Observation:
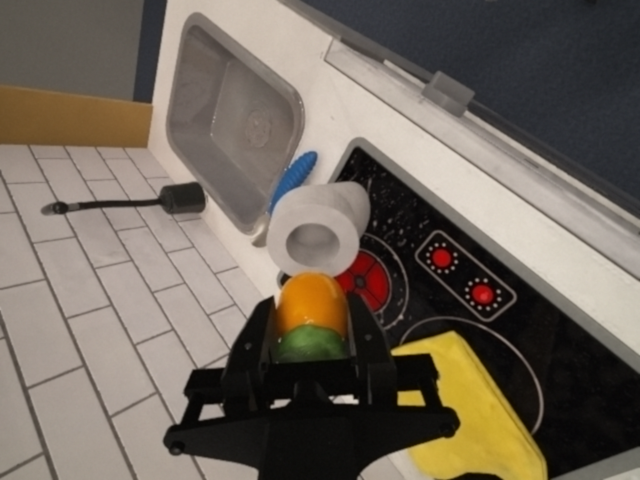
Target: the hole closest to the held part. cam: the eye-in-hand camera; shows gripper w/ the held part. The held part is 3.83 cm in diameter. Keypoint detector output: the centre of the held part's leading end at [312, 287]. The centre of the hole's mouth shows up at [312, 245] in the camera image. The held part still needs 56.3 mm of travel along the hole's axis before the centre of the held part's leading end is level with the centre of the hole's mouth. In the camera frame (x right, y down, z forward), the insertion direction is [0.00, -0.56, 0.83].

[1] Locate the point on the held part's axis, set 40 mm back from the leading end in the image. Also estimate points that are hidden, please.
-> [312, 350]
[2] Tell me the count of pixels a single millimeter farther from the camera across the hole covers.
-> 1.1
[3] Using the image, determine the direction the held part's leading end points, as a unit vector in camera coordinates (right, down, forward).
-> [-0.01, -0.67, 0.74]
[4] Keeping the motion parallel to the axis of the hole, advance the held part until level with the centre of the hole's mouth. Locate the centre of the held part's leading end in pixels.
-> [314, 234]
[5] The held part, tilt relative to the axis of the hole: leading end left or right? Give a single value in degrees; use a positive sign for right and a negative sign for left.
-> -1
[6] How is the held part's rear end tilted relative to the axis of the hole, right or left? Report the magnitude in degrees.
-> Right, 1 deg
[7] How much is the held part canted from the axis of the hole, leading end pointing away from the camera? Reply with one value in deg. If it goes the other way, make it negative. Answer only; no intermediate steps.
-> -8
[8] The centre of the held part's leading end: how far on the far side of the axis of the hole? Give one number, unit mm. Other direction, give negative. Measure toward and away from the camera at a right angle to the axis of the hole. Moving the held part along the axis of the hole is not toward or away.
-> -10
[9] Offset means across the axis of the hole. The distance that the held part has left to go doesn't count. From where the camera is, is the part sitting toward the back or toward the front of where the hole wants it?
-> front
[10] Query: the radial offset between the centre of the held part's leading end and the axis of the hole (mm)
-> 10 mm
